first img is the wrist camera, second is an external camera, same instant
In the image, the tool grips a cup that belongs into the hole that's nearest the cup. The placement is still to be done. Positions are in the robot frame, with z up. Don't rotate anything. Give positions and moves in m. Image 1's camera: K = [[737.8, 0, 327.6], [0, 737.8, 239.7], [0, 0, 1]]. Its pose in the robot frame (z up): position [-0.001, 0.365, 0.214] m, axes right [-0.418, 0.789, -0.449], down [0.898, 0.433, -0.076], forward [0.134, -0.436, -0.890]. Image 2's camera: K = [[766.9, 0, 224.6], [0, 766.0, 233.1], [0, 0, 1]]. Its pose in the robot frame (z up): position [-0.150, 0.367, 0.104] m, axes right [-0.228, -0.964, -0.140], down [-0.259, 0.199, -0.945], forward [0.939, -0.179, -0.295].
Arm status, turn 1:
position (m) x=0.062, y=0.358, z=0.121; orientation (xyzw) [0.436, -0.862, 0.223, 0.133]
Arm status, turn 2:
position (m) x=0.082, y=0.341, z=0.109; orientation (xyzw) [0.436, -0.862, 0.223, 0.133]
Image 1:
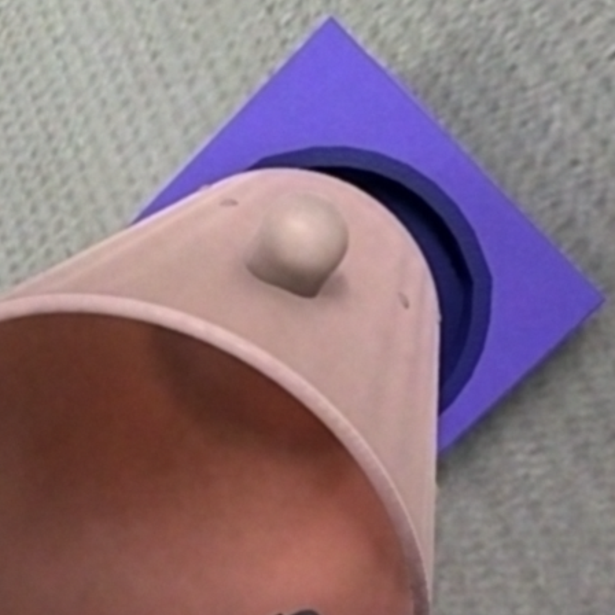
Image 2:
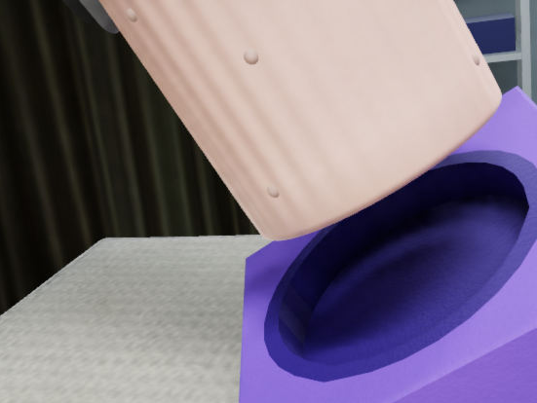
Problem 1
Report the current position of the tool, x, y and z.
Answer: x=0.082, y=0.341, z=0.109
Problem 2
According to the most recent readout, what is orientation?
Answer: [0.436, -0.862, 0.223, 0.133]
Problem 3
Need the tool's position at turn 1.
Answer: x=0.062, y=0.358, z=0.121
